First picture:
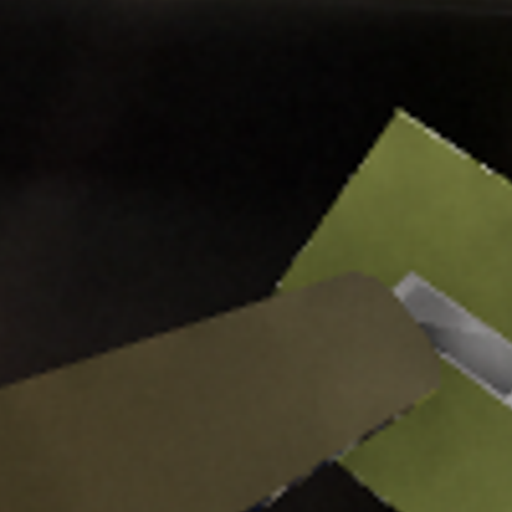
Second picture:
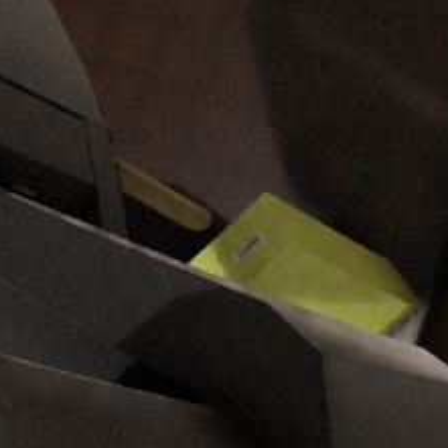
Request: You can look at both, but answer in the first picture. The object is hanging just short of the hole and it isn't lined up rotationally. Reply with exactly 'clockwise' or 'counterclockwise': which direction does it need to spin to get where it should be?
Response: counterclockwise

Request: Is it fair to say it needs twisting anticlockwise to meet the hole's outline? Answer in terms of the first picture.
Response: Yes

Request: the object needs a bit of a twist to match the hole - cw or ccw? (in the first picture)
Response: ccw

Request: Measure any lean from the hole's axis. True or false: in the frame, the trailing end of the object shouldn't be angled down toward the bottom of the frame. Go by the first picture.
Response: True

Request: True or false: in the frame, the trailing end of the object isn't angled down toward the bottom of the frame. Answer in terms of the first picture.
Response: False

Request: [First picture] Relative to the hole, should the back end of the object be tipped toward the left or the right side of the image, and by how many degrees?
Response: Toward the right side, 3.7 degrees

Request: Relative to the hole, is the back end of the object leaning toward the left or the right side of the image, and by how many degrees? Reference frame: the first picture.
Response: Toward the left side, 3.7 degrees
